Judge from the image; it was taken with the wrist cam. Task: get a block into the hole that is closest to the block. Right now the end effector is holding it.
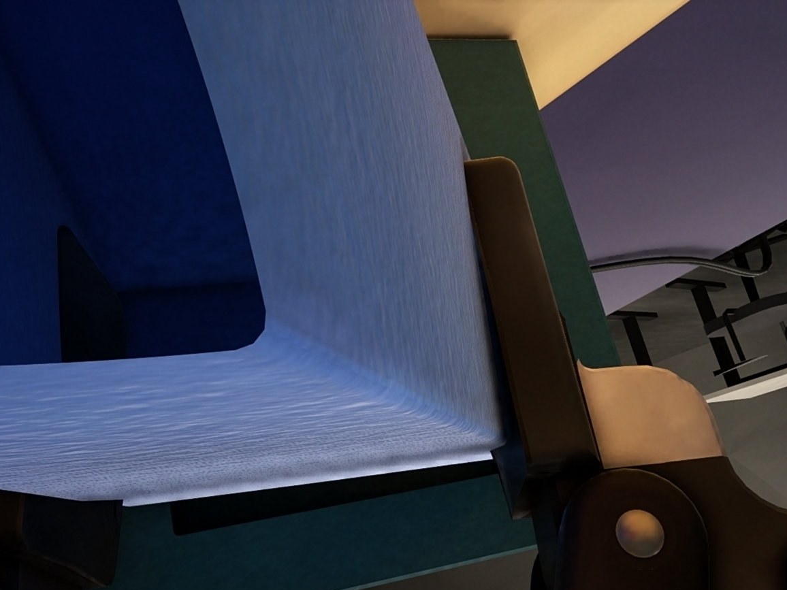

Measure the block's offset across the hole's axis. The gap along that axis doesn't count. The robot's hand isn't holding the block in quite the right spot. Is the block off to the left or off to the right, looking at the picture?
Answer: It's off to the left.

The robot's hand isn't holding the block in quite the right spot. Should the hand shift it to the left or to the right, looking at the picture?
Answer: It should shift it to the right.

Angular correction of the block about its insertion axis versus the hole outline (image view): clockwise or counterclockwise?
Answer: counterclockwise

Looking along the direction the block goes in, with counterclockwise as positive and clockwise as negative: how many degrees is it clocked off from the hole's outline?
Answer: -3.4°

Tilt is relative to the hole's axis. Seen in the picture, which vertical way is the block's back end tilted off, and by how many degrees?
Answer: Down, 6.9°

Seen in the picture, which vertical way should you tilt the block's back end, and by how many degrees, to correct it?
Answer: Up, 6.9°

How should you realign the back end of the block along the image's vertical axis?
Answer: Tilt it up

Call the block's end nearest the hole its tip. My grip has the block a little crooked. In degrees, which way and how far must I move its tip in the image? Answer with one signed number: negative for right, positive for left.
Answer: 4.1°

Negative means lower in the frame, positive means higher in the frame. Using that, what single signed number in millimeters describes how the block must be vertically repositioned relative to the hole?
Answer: -0.7 mm
